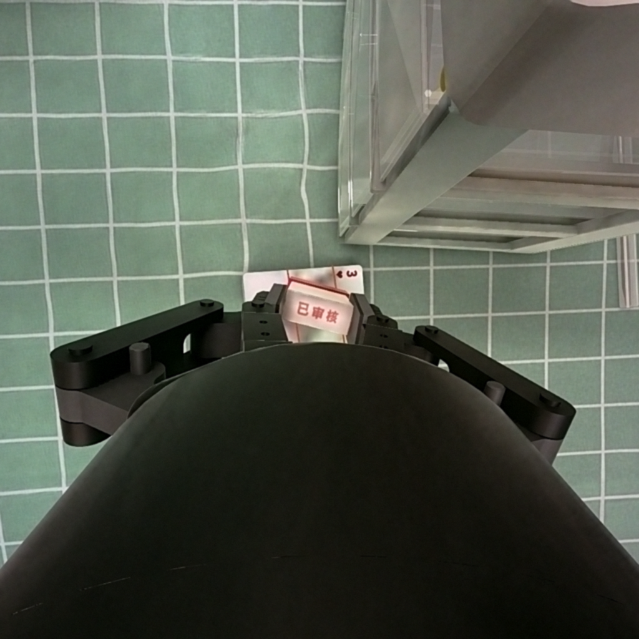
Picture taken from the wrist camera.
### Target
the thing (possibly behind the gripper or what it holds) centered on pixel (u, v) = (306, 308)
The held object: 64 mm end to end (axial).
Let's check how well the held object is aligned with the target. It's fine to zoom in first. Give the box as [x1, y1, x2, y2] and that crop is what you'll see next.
[180, 170, 450, 440]
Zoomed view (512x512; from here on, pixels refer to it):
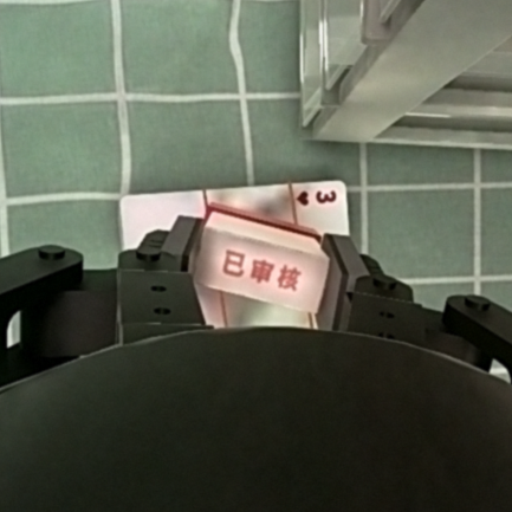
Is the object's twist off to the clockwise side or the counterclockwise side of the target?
clockwise
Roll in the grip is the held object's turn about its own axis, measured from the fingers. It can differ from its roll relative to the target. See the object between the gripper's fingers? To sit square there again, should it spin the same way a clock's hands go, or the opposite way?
It should spin the opposite way to a clock's hands, by 8°.
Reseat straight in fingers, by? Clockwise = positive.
-8°
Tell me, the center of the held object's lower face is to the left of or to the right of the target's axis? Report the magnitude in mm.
right, 5.8 mm
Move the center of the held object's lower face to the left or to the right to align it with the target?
left
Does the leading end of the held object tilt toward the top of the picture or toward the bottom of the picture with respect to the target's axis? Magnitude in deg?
up, 7 degrees
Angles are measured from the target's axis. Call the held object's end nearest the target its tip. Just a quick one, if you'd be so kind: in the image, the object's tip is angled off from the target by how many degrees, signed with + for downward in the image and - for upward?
-7°
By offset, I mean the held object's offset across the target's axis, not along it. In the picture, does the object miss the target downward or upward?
It misses upward in the picture.
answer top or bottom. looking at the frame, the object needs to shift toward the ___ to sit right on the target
bottom
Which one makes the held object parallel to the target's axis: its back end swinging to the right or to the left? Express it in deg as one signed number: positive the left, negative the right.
-1
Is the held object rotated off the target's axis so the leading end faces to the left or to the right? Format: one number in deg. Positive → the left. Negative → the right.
-1
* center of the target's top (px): [239, 262]
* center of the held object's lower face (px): [256, 239]
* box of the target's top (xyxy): [118, 176, 356, 348]
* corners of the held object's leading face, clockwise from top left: [210, 201], [315, 229], [301, 277], [198, 250]
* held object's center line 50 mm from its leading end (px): [260, 262]
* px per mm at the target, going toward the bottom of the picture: 2.7
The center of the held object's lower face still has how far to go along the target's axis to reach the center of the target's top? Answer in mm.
Hard to tell from nearly end-on: roughly 7 to 33 mm. A side view would help.
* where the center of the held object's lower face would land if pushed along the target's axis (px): [254, 240]
